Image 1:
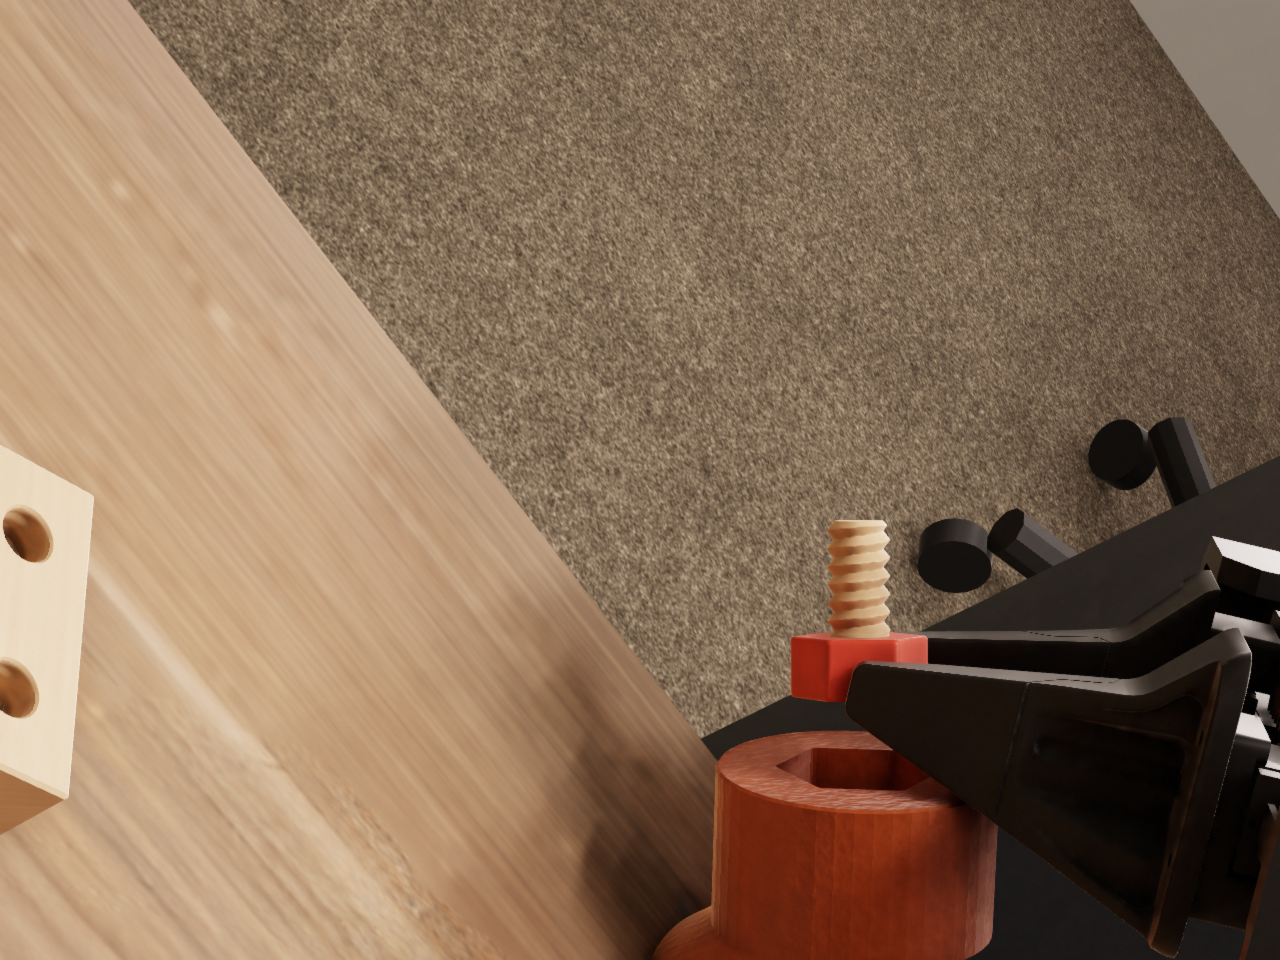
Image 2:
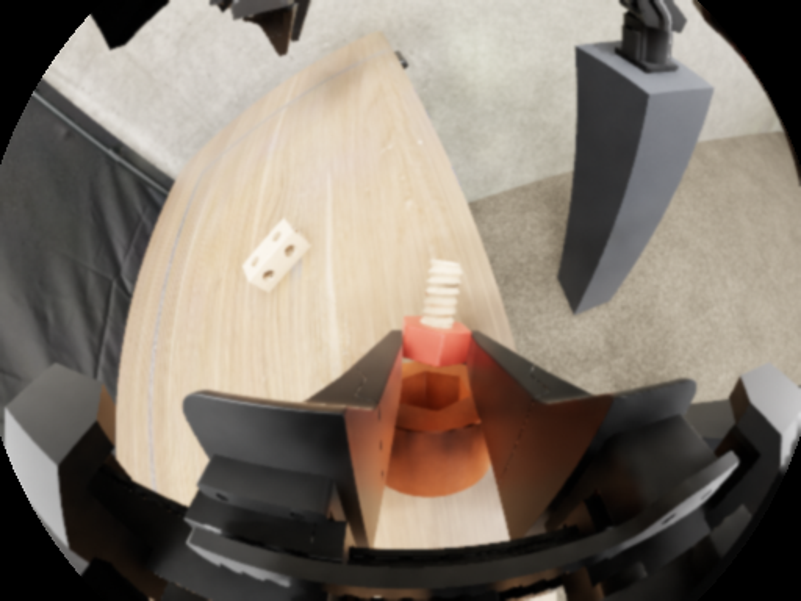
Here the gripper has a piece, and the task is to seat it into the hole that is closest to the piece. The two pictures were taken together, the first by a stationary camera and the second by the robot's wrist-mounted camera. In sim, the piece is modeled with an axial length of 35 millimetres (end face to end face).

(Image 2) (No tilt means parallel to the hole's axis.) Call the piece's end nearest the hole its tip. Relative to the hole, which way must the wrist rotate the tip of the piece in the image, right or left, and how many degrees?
Right, 9.8 degrees

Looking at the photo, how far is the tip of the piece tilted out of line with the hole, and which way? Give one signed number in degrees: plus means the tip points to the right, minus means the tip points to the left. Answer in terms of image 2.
-9.8°

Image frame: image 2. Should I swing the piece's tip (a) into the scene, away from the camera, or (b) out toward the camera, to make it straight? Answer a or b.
a
